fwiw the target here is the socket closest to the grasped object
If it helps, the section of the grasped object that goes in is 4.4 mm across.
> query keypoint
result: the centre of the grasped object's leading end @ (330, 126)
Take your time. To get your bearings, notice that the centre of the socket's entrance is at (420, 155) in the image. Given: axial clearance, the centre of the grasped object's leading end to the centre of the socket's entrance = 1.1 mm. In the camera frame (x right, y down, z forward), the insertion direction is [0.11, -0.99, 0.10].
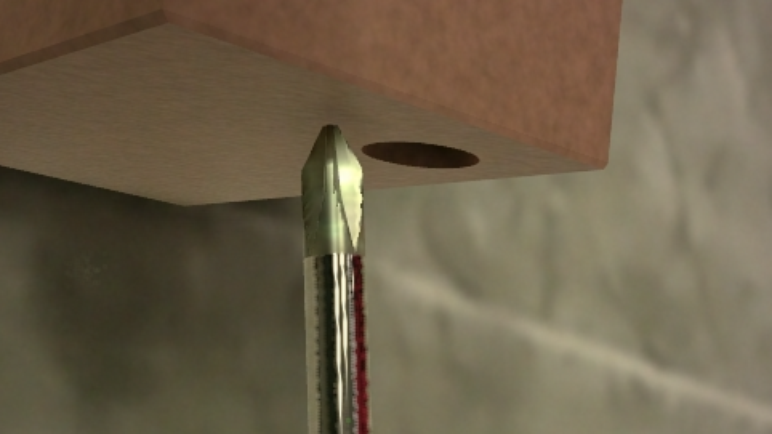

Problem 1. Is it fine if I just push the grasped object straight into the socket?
Not yet. Tilt the grasped object's rear end 8° left and 3° away from the camera, pivoting on its leading end. Shift the grasped object 7.1 mm right and 12.3 mm away from the camera. Then push it straight in.
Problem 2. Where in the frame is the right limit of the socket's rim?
(479, 161)
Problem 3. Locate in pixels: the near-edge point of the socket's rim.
(423, 143)
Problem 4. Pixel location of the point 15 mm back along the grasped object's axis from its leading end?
(337, 333)
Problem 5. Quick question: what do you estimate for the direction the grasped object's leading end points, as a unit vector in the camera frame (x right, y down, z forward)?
[-0.03, -0.99, 0.16]
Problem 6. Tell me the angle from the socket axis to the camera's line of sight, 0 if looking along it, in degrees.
78
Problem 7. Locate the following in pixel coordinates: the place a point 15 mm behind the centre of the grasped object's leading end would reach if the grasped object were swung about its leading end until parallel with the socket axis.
(306, 332)
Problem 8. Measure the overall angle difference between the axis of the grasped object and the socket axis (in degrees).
9
